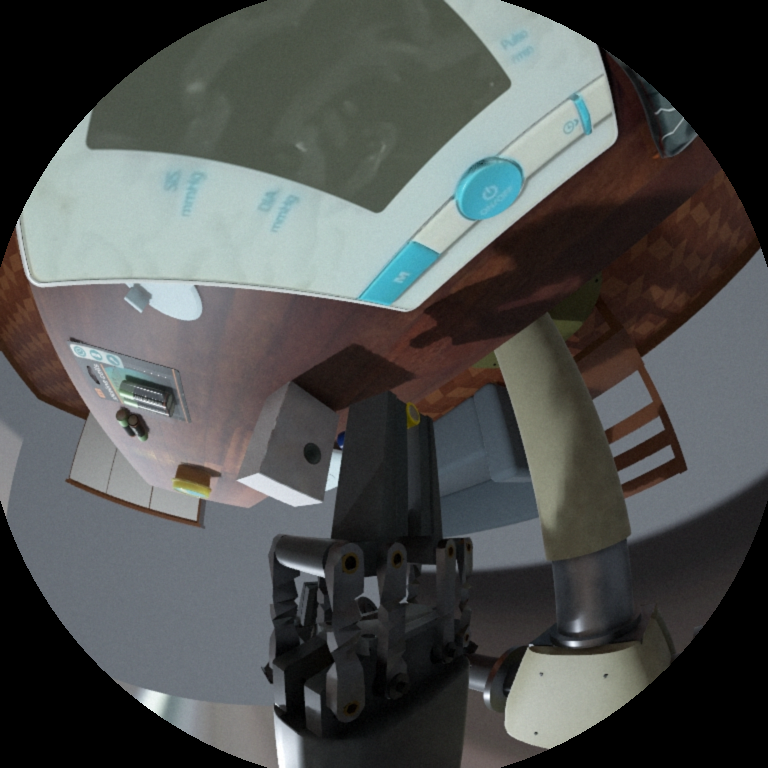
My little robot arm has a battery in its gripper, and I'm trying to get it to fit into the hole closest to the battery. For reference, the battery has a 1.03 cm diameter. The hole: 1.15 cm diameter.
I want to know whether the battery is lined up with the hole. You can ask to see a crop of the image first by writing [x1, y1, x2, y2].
[250, 410, 360, 520]
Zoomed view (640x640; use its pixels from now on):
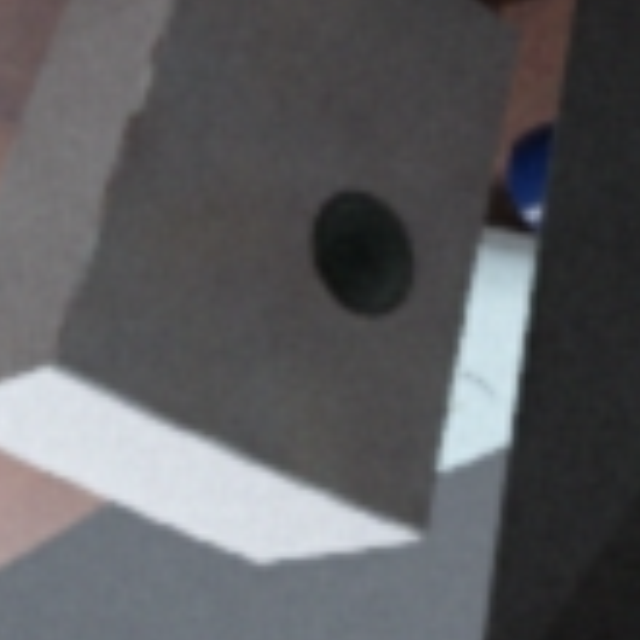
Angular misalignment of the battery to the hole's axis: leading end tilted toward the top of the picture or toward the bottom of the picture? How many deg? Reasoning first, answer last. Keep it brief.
Leading end at (536, 189)
10 mm back along its center line: (617, 156)
If it were straight, that would be at (616, 158)
The difference has a component of 1.5 px toward the top of the picture
At about 11.82 px/mm, that's 1.5 / 11.82 = 0.1 mm
Its back end leans asin(0.1 / 10) = 1° that way, so its leading end points toward the bottom of the picture
Answer: 1 degree down
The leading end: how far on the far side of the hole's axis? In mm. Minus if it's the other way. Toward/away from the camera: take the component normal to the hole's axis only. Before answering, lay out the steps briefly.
Leading end at (536, 189), hole at (363, 253)
Gap along the axis ≈ 36.3 mm
Pushed straight in, it lands at (299, 275)
Its miss has a component of 68.0 px nearer to the camera
Scale that way ≈ 7.24 px/mm
Offset = 68.0 / 7.24 = 9.4 mm
Answer: -9.4
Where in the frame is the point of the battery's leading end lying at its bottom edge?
(556, 239)
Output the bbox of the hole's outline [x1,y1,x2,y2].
[320, 202, 405, 305]
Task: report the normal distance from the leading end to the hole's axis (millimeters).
9.4
